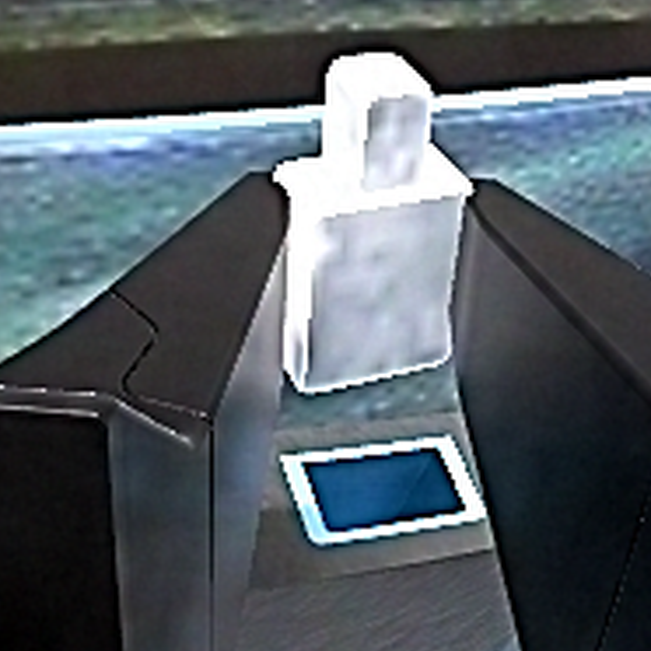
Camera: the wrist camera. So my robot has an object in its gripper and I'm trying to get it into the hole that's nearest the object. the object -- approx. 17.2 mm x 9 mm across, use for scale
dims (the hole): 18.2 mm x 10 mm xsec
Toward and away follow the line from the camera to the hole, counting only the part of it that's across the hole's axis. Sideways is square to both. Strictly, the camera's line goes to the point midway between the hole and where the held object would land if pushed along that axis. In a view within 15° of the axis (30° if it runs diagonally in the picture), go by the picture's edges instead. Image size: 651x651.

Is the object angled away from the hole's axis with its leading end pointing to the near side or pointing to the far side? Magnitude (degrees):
4 degrees to the near side
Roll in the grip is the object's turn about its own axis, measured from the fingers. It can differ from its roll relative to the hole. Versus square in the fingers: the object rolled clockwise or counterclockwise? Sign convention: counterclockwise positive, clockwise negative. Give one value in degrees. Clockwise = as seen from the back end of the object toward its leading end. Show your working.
Across its leading end, its midline runs from (280, 372) to (433, 339)
Square in the fingers, that would run from (275, 353) to (441, 357)
So it's rolled about 21° counterclockwise
=> 21
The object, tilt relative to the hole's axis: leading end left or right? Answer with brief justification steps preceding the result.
Leading end at (359, 355)
30 mm back along its center line: (384, 93)
If it were straight, that would be at (457, 130)
The difference has a component of 84.4 px left
At about 11.28 px/mm, that's 84.4 / 11.28 = 7.5 mm
Its back end leans asin(7.5 / 30) = 14° that way, so its leading end points right
=> right
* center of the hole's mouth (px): (385, 488)
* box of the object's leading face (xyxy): [265, 315, 452, 399]
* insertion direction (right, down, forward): [-0.25, 0.82, 0.52]
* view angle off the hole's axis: 39 degrees
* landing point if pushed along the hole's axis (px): (306, 470)
